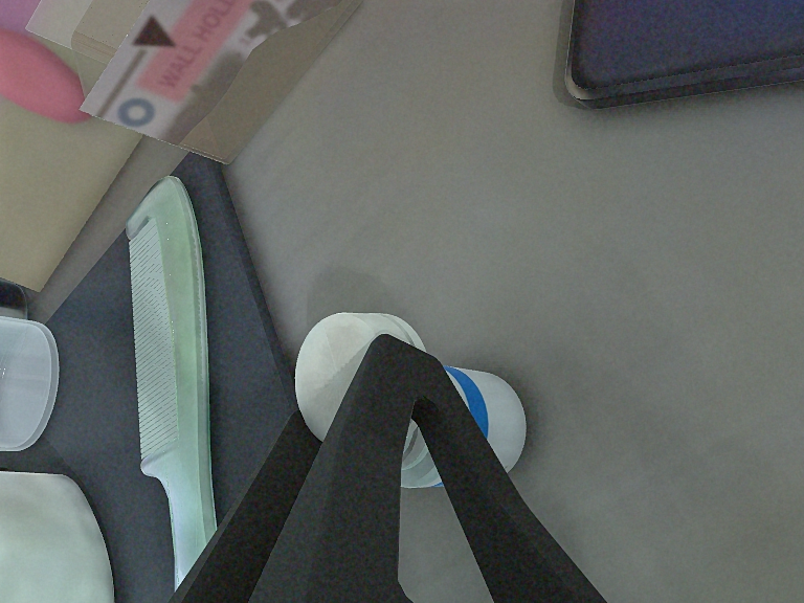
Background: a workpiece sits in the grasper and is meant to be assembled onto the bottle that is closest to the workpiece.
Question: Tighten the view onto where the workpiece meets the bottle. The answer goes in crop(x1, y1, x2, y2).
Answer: crop(290, 190, 600, 500)
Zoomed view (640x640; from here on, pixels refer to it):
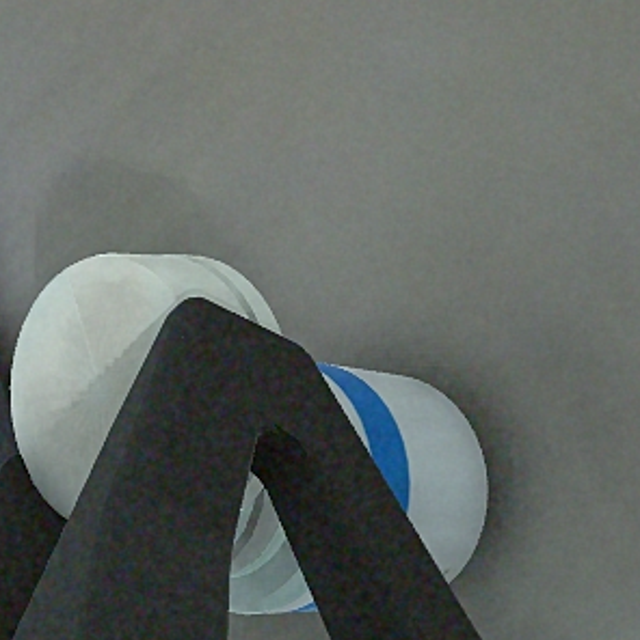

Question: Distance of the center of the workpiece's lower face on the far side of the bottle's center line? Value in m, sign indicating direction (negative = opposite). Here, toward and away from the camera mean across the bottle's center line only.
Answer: -0.0066
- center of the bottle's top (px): (189, 479)
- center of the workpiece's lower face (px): (185, 390)
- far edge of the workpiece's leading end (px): (90, 384)
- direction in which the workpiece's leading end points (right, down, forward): [0.65, 0.06, 0.76]
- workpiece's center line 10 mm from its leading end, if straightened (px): (115, 382)
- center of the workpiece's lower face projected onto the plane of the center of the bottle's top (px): (243, 397)
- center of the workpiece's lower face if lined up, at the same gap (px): (129, 475)
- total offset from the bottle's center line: 0.0113 m
